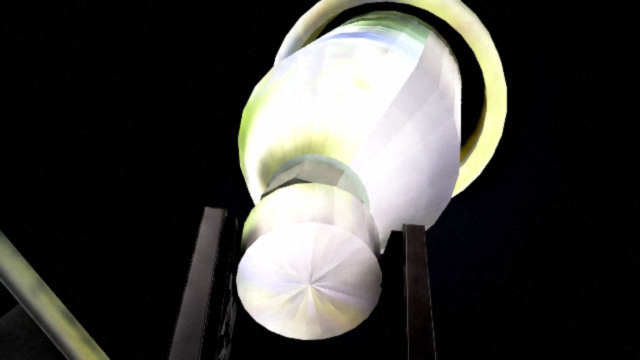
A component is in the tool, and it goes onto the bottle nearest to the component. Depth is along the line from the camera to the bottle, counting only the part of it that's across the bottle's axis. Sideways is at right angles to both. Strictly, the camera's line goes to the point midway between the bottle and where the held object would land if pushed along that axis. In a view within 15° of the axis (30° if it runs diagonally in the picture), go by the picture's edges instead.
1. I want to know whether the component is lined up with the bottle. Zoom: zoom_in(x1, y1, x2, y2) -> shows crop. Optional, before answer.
zoom_in(200, 100, 420, 320)
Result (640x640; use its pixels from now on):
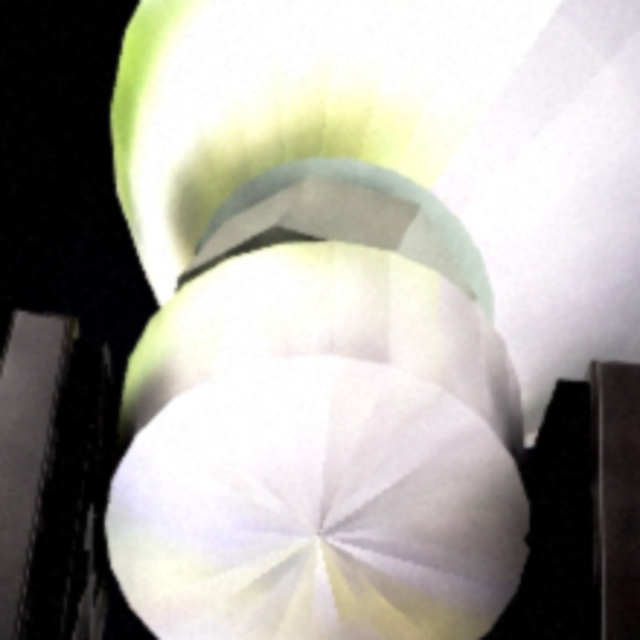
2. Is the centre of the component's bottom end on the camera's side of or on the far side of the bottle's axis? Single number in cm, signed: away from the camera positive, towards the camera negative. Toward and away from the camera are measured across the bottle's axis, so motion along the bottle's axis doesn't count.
-0.2
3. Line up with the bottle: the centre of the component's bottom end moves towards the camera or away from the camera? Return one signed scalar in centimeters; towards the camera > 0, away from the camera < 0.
-0.2
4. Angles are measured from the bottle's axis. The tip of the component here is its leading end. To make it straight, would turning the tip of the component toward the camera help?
No
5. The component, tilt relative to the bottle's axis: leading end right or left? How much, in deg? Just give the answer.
left, 14°
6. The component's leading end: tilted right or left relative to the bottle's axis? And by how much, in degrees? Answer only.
left, 14°
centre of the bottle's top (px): (300, 371)
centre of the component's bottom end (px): (321, 398)
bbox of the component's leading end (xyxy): [131, 231, 510, 549]
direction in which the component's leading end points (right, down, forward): [0.00, -0.47, 0.88]
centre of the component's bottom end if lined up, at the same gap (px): (283, 400)
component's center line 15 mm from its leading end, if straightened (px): (270, 493)
